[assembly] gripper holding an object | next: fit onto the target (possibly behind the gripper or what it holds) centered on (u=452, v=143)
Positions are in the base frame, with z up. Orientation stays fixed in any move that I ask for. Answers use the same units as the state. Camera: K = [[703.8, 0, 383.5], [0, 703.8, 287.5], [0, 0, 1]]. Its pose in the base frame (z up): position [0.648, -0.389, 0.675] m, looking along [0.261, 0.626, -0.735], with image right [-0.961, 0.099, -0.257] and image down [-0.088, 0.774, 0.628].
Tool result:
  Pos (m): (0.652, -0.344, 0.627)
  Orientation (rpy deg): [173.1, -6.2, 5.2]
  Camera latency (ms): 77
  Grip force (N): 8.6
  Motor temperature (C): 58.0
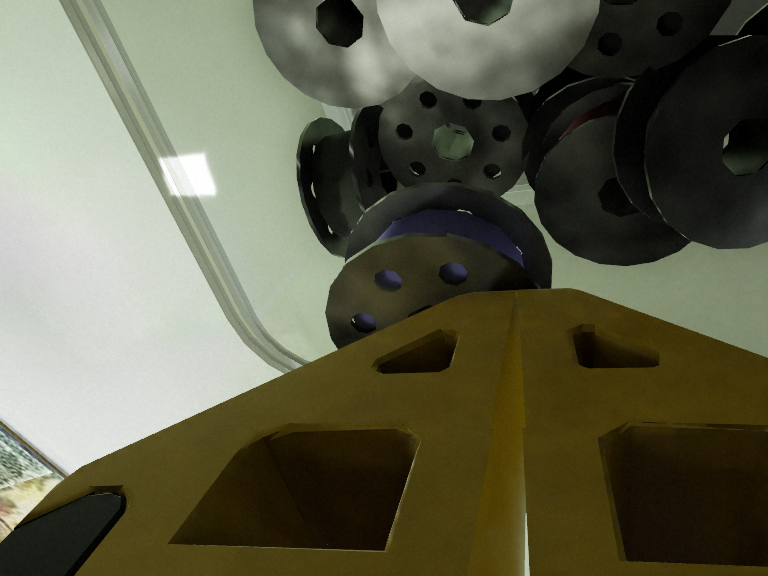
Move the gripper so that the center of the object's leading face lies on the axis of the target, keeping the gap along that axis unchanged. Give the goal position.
(0.657, -0.343, 0.627)
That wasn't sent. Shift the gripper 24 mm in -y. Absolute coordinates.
(0.652, -0.368, 0.627)
